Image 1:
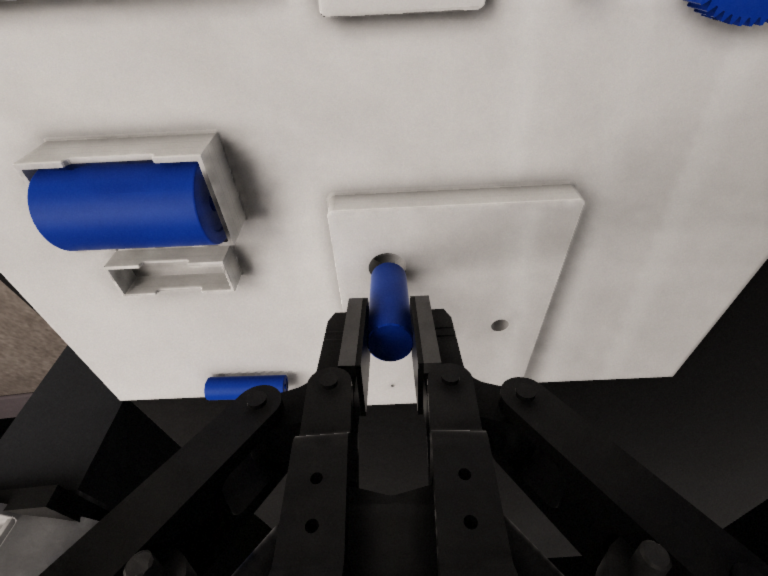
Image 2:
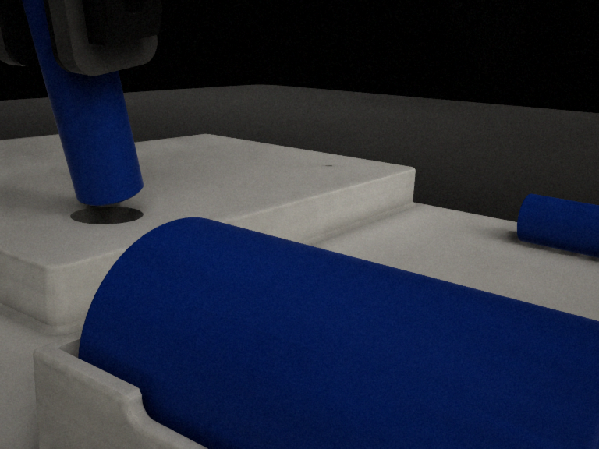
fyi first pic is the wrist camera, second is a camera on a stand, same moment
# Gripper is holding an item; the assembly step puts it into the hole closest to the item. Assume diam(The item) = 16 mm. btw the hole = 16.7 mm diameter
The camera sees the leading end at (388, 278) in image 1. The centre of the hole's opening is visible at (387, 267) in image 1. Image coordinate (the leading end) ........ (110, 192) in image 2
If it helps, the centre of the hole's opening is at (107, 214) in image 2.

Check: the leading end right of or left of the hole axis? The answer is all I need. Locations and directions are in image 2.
right
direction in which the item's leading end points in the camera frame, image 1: [0.00, -0.48, 0.88]
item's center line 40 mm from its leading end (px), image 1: (389, 328)
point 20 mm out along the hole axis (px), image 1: (388, 298)
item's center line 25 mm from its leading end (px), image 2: (85, 91)
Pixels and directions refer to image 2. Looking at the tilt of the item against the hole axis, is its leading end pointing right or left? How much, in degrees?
right, 10.9 degrees
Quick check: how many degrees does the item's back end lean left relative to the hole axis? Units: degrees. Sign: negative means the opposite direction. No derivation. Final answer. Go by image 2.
10.9
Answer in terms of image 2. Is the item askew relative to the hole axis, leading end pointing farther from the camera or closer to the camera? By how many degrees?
farther, 9.6 degrees
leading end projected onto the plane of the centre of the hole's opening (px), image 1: (388, 270)
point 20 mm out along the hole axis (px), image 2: (104, 132)
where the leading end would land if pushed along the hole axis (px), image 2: (111, 213)
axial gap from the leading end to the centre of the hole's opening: 5.3 mm
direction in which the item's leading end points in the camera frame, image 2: [0.10, 0.88, 0.46]
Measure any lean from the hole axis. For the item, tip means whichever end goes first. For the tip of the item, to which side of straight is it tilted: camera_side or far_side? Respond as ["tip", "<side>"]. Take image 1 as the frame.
["tip", "far_side"]
